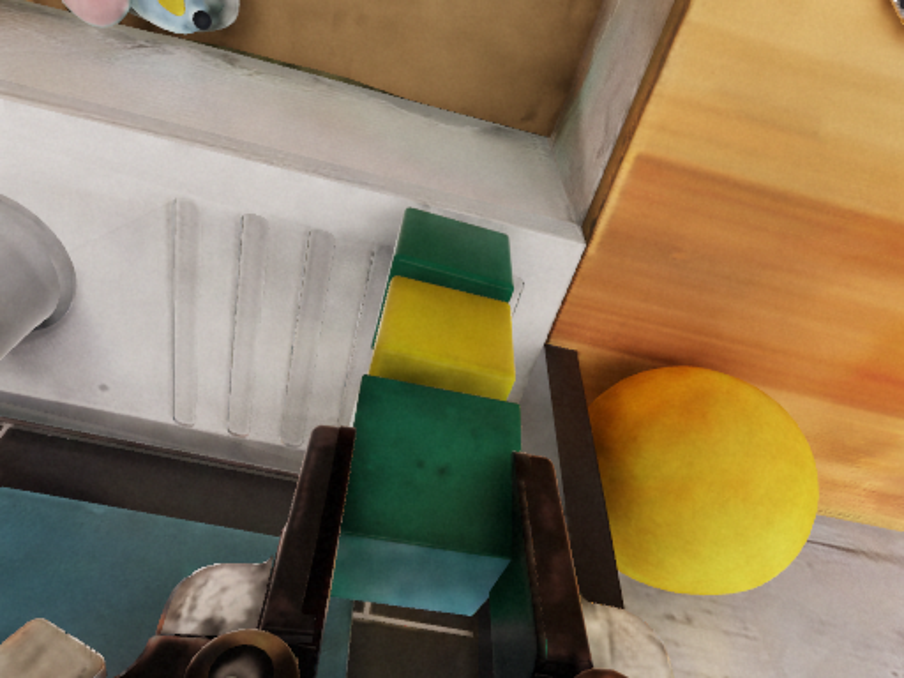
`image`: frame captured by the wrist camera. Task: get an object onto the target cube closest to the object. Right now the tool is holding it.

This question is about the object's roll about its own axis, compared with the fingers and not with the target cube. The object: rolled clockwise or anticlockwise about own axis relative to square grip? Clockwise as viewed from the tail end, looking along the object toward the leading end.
clockwise
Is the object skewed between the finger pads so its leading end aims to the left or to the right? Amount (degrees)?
0 deg
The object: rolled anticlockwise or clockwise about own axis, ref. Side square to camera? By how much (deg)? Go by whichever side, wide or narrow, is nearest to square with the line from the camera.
clockwise, 10 deg
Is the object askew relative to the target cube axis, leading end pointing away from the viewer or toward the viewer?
toward
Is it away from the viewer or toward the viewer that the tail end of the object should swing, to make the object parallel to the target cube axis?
toward
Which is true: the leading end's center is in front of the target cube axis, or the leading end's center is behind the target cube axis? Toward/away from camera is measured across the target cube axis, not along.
in front
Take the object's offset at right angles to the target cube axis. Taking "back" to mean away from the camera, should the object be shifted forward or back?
back
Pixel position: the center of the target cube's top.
[429, 417]
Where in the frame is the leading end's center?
[425, 429]
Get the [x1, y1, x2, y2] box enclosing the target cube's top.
[350, 348, 516, 476]
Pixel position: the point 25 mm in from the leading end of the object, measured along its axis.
[414, 554]
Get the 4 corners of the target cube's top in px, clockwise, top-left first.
[374, 348], [516, 381], [475, 476], [350, 450]
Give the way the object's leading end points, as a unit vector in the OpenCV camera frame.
[0.05, -0.76, 0.65]
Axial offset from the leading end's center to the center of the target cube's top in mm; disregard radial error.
8.9 mm
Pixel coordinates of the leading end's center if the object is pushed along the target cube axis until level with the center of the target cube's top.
[428, 399]
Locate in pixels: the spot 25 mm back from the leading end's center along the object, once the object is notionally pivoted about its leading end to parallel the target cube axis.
[415, 537]
